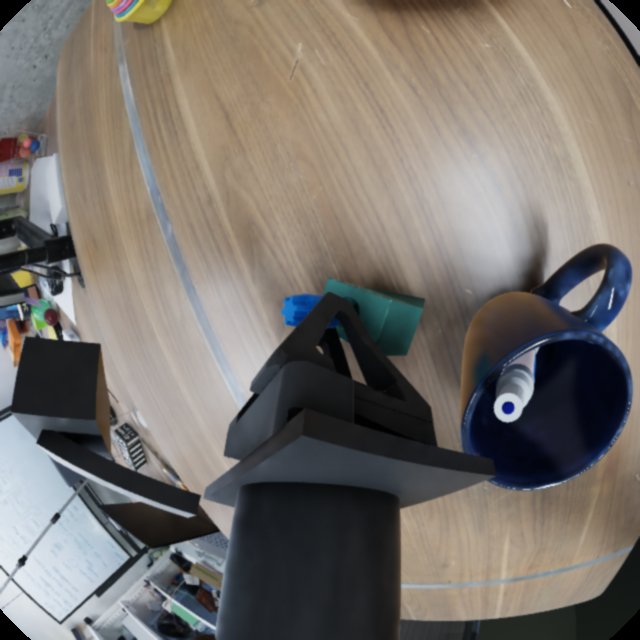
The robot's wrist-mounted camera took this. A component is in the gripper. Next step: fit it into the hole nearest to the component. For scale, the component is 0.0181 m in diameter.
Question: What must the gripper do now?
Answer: Tilt the component's back end 5 deg toward the top of the picture and 5 deg to the near side, pivoting on its leading end. Move the component 0.9 mm toward the top of the picture. Then guide it straight in.
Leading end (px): (332, 312)
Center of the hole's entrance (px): (346, 312)
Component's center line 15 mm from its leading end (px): (310, 311)
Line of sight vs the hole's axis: 42 deg
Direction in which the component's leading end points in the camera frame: [0.79, 0.02, 0.61]
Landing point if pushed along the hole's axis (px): (346, 314)
